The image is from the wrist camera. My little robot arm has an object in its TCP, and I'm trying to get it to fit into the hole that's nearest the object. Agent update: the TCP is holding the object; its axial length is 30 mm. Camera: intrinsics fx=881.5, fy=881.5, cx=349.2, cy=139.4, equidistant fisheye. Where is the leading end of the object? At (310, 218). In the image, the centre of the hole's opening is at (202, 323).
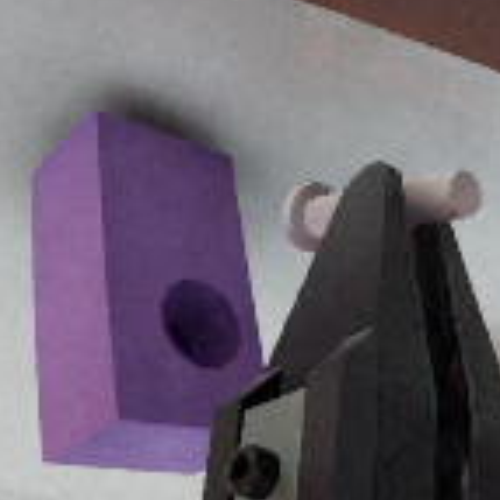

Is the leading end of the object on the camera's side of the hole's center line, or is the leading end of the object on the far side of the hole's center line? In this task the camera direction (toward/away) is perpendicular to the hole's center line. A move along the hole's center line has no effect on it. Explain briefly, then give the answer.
Leading end at (310, 218), hole at (202, 323)
Gap along the axis ≈ 28.4 mm
Pushed straight in, it lands at (193, 299)
Its miss has a component of 5.5 px away from the camera
Scale that way ≈ 4.39 px/mm
Offset = 5.5 / 4.39 = 1.3 mm
Answer: far side
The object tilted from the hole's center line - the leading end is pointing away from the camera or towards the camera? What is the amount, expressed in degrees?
20 degrees away
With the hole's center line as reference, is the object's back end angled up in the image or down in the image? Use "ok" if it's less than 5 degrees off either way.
down
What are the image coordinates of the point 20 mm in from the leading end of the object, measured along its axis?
(407, 203)
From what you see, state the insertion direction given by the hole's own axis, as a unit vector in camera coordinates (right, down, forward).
[-0.69, 0.51, 0.51]
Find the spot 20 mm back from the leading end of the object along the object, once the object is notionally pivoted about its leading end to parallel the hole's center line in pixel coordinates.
(413, 146)
